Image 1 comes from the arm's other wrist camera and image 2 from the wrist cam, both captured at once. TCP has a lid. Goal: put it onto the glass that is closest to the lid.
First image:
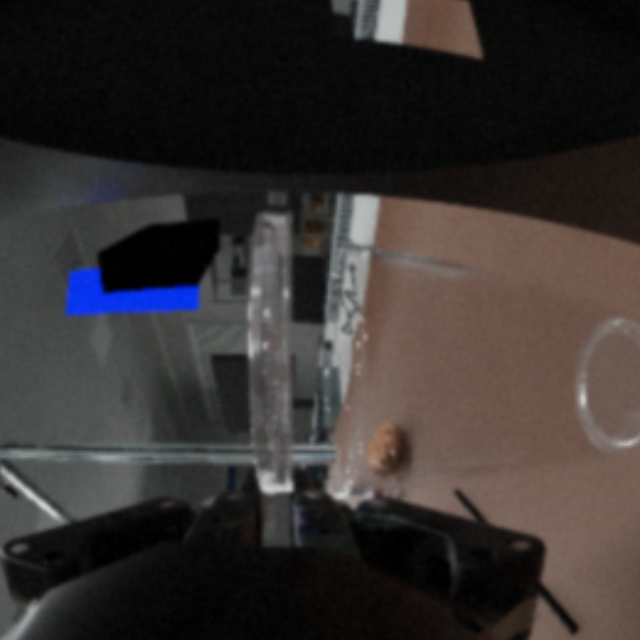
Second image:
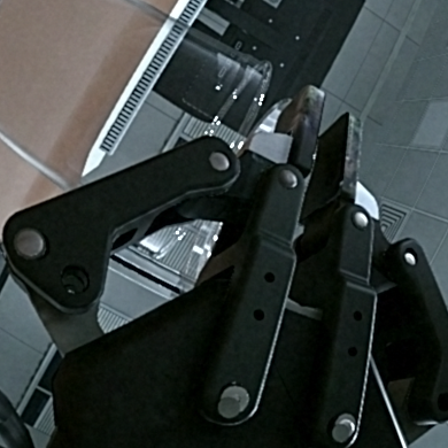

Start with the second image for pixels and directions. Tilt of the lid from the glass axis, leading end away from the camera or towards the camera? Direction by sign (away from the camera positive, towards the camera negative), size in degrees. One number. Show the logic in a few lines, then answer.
Leading end at (231, 198)
10 mm back along its center line: (251, 208)
If it were straight, that would be at (251, 208)
The difference has a component of 0.1 px towards the camera
At about 0.61 px/mm, that's 0.1 / 0.61 = 0.2 mm
Its rear end leans asin(0.2 / 10) = 1° that way, so its leading end points away from the camera
So: 1

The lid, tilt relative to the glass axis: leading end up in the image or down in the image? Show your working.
Leading end at (231, 198)
10 mm back along its center line: (251, 208)
If it were straight, that would be at (251, 208)
The difference has a component of 0.6 px up in the image
At about 2.24 px/mm, that's 0.6 / 2.24 = 0.3 mm
Its rear end leans asin(0.3 / 10) = 2° that way, so its leading end points down in the image
So: Down
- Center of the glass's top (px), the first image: (335, 370)
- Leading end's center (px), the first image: (293, 351)
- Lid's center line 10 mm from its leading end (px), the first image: (265, 351)
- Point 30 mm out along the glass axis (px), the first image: (256, 369)
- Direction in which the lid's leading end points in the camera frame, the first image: [1.00, -0.02, 0.04]
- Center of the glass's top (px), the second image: (210, 159)
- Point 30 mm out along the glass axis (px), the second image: (269, 192)
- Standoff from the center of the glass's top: 16.4 mm
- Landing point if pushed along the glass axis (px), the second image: (198, 180)
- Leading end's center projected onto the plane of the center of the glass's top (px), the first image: (338, 352)

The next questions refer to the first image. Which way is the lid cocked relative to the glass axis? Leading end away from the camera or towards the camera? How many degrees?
1° towards

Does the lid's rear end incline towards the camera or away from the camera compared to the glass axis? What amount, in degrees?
1° away
